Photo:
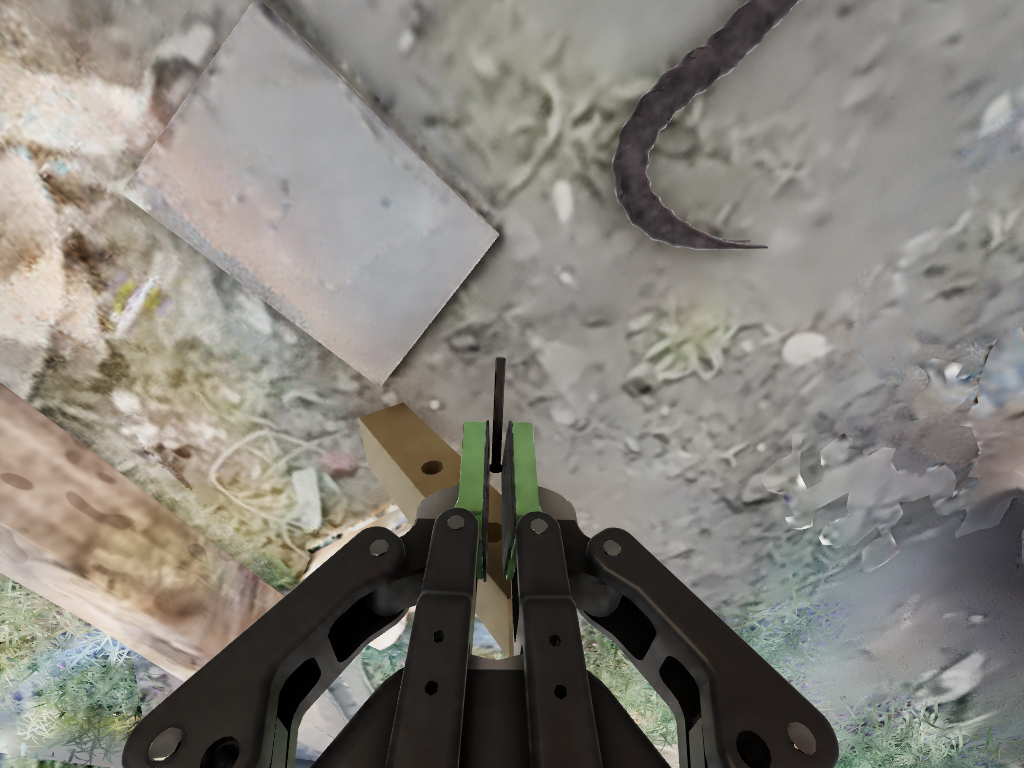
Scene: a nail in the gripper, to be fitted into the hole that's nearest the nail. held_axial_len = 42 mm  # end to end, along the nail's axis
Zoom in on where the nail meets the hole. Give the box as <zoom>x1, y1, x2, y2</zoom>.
<zoom>390, 360, 620, 590</zoom>
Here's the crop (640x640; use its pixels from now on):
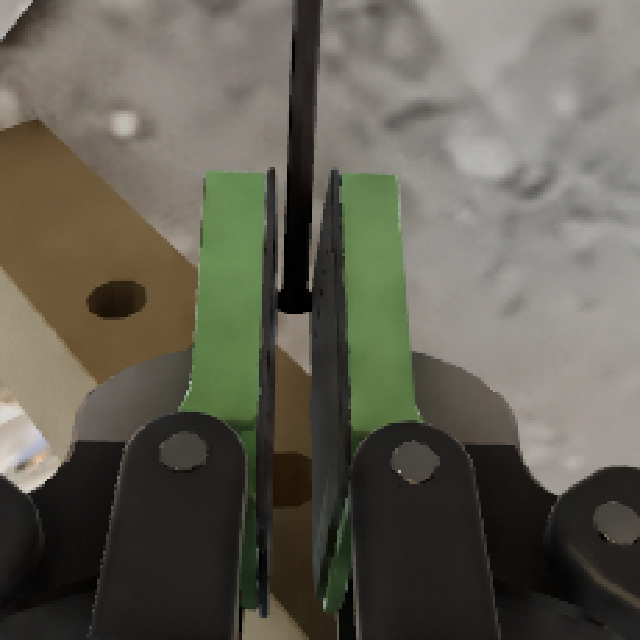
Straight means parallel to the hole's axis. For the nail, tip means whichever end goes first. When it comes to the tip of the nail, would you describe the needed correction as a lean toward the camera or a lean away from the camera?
Away
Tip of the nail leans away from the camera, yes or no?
No
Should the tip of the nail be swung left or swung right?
It should be swung right.
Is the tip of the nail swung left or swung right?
It's swung left.
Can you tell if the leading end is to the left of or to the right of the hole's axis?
right
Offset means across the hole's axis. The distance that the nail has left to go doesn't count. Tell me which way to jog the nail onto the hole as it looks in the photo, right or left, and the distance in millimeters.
Left, 2.3 millimeters
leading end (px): (294, 304)
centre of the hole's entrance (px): (285, 479)
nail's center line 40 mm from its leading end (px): (307, 9)
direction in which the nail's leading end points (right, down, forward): [-0.05, 0.95, 0.31]
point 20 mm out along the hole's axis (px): (279, 371)
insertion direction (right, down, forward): [0.02, 0.88, 0.47]
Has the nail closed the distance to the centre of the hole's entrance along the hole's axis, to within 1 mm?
no
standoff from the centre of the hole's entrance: 31.0 mm
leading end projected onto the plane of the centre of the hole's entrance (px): (301, 477)
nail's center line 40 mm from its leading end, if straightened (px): (282, 29)
